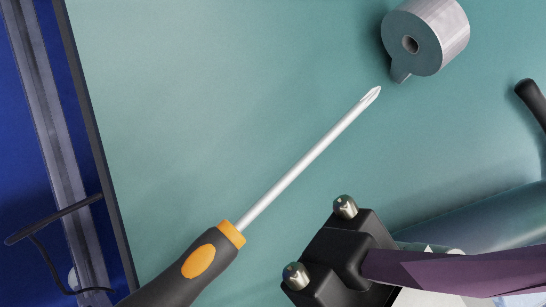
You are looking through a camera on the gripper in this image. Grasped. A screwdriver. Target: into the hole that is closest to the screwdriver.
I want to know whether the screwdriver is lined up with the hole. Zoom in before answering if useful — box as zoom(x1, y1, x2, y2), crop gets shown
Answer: zoom(290, 0, 480, 190)
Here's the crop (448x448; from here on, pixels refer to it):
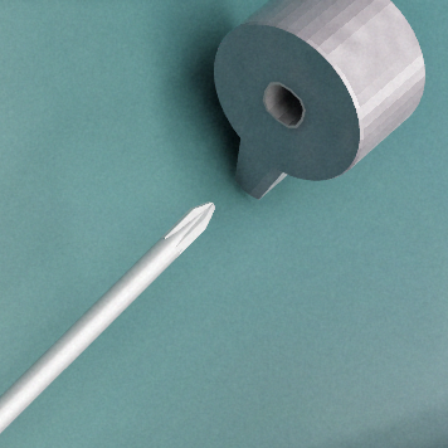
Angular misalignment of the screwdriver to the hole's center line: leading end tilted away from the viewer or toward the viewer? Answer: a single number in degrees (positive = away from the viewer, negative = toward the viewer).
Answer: -6
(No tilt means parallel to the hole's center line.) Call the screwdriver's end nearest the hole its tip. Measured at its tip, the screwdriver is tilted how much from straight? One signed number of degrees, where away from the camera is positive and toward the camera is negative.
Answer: -6°
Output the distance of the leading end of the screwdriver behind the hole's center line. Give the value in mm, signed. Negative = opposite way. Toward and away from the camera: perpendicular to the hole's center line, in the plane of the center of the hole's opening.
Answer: -8.2
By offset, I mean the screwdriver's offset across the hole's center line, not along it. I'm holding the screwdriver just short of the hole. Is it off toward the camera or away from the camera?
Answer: It's off toward the camera.
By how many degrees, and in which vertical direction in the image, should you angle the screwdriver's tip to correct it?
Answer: 4° down
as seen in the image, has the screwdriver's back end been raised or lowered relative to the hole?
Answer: it's been lowered.
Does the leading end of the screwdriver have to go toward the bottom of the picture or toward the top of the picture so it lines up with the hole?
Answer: up
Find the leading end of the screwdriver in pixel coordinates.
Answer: (211, 204)
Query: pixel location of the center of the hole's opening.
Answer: (283, 105)
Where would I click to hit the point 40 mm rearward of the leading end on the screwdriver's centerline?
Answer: (48, 366)
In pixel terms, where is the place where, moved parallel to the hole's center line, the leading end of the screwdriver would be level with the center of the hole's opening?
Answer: (325, 107)
